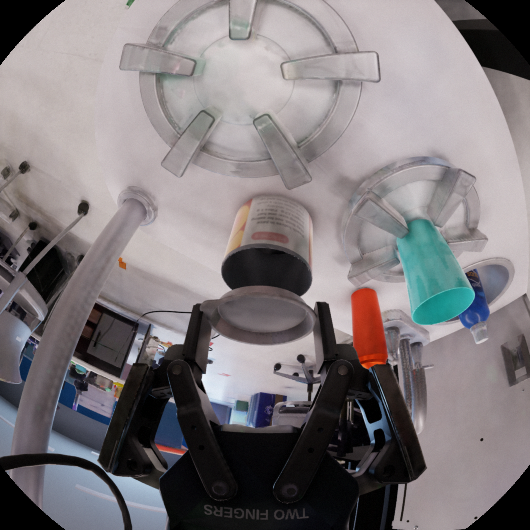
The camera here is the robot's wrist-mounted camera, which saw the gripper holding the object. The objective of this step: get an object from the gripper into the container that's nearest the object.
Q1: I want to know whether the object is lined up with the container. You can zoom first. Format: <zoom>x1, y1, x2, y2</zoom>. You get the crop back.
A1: <zoom>180, 210, 330, 360</zoom>
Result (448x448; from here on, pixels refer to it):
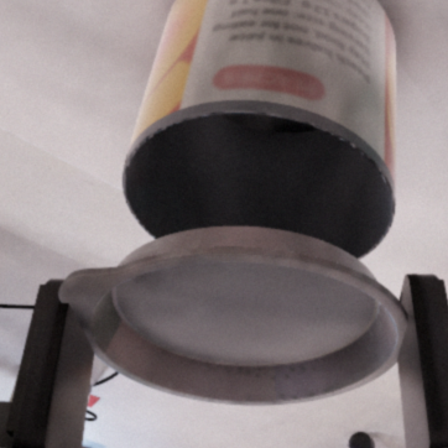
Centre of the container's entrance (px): [256, 208]
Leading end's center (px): [245, 305]
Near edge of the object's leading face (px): [256, 224]
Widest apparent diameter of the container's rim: 265 px
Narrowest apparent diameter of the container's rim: 160 px
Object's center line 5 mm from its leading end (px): [243, 327]
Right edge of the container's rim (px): [388, 226]
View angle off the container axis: 54 deg
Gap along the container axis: 25 mm
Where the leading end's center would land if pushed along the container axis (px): [259, 207]
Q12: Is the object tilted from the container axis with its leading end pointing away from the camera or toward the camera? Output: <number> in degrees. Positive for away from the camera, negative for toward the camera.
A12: 2
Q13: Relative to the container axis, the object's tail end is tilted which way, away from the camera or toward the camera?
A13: Toward
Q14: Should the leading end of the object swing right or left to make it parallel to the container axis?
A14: Right
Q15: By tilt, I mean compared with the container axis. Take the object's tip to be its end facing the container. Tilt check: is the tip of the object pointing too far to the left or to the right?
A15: left
